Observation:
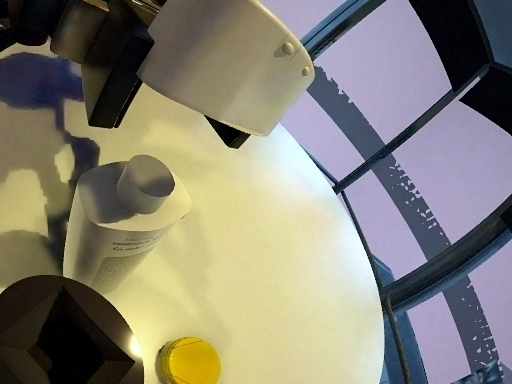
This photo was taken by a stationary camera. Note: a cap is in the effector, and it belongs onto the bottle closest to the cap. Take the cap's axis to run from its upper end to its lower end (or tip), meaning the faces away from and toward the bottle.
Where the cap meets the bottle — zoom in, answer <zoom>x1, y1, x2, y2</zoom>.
<zoom>80, 0, 340, 260</zoom>
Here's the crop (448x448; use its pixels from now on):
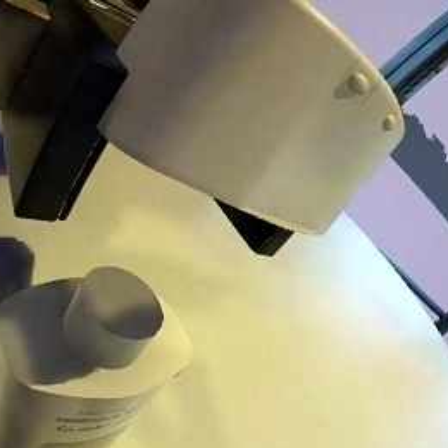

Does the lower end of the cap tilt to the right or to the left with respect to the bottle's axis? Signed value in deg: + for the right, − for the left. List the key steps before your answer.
Lower end at (223,173)
20 mm back along its center line: (302,66)
If it were straight, that would be at (315,74)
The difference has a component of 15.6 px to the left
At about 6.89 px/mm, that's 15.6 / 6.89 = 2.3 mm
Its upper end leans asin(2.3 / 20) = 7° that way, so its lower end points to the right
Final answer: 7

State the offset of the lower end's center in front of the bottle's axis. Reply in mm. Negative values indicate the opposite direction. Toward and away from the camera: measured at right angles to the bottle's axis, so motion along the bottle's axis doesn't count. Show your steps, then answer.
Lower end at (223,173), bottle at (123,300)
Gap along the axis ≈ 32.0 mm
Pushed straight on, it lands at (124,303)
Its miss has a component of 1.4 px toward the viewer
Scale that way ≈ 3.45 px/mm
Offset = 1.4 / 3.45 = 0.4 mm
Final answer: 0.4

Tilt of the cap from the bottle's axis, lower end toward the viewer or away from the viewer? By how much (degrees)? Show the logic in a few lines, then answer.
If it were straight, the cap would be seen about 72° from end-on
It's seen about 80° from end-on
Its upper end leans 80 - 72 = 8° away from the viewer, so its lower end points toward the viewer
Final answer: 8° toward

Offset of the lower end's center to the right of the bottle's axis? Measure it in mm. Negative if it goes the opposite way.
0.3

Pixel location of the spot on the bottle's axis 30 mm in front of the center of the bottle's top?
(214,180)

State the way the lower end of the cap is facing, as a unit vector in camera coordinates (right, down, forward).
[-0.59, 0.72, 0.36]

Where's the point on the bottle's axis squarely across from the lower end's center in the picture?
(222,171)
